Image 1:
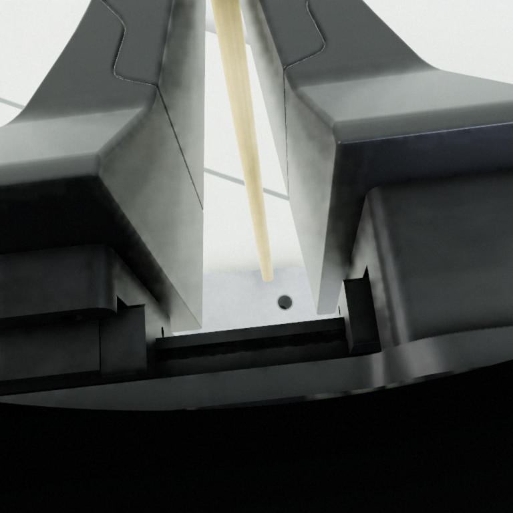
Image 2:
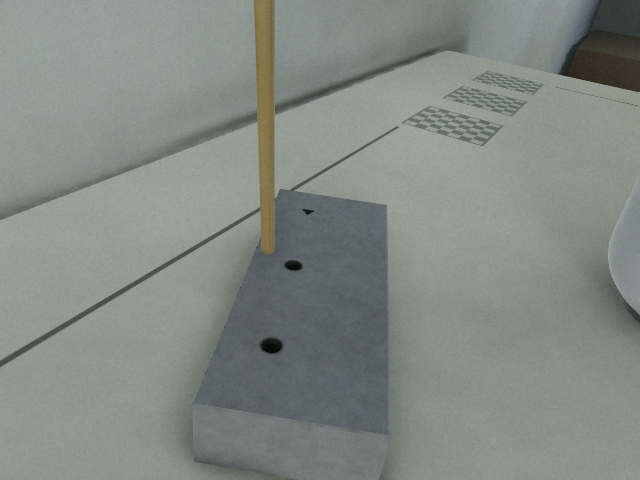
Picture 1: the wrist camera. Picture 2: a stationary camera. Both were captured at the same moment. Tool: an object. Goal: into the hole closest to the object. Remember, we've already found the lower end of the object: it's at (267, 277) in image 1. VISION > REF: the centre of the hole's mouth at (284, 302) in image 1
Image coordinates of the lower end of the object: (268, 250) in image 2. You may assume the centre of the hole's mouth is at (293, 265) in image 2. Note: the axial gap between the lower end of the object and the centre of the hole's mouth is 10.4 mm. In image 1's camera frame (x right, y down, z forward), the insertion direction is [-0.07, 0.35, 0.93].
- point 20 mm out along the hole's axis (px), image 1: (290, 289)
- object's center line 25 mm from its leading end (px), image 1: (264, 256)
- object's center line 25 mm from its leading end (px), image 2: (267, 194)
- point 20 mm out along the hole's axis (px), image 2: (298, 221)
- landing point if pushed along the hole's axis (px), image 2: (266, 273)
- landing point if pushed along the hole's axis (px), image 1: (265, 284)

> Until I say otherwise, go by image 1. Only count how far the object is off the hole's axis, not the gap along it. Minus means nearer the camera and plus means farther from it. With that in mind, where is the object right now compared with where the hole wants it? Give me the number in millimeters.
+5.1 mm

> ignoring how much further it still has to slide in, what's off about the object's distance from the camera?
it's too far

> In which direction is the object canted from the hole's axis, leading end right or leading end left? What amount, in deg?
8° right

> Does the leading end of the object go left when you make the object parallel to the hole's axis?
yes

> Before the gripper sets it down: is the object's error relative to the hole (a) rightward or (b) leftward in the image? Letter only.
b

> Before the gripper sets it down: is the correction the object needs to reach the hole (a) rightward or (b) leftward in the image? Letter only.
a
